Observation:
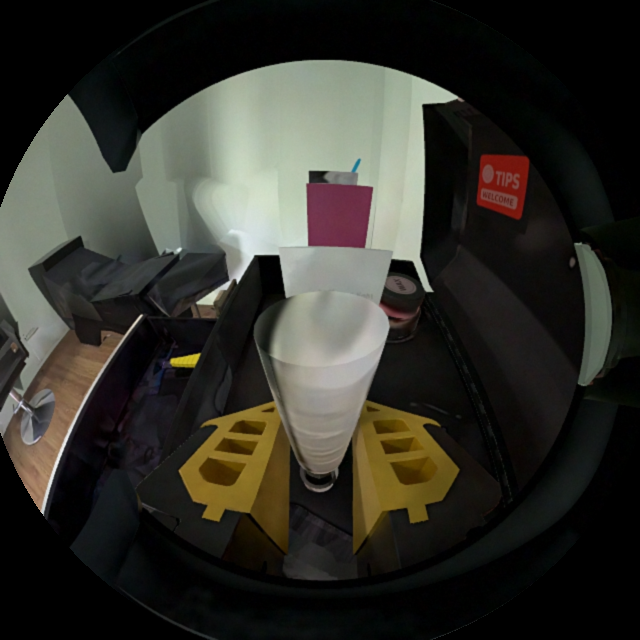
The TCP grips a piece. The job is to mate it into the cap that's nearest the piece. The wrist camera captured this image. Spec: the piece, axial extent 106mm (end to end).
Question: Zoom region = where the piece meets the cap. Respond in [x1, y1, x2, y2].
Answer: [270, 410, 370, 510]
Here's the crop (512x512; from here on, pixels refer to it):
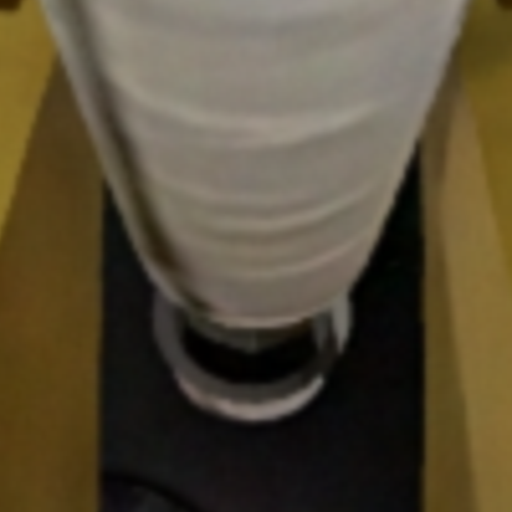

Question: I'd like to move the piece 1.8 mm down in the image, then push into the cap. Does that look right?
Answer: Not yet. Tilt the piece's tail end 3 degrees down in the image, pivoting on its lower end. Then make that move, and slide it straight in.

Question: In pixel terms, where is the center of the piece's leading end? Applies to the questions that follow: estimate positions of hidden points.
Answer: (251, 283)

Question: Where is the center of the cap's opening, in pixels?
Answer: (251, 313)

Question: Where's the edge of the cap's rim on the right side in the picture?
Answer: (330, 313)

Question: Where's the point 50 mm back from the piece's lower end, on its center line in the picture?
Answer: (256, 102)

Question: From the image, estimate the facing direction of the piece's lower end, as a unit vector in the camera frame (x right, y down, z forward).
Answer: [-0.01, 0.80, 0.60]

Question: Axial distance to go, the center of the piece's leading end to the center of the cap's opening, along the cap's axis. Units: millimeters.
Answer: Can't tell exactly from nearly end-on: probably 1 to 18 mm. A look from the side would help.

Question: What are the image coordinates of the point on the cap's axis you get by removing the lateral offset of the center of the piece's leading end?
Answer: (252, 298)

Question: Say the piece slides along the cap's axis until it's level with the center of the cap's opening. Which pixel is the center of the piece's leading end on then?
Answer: (250, 300)

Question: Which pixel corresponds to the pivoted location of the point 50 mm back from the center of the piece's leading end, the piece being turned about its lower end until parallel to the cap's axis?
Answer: (260, 128)

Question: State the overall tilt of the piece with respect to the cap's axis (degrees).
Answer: 3 degrees
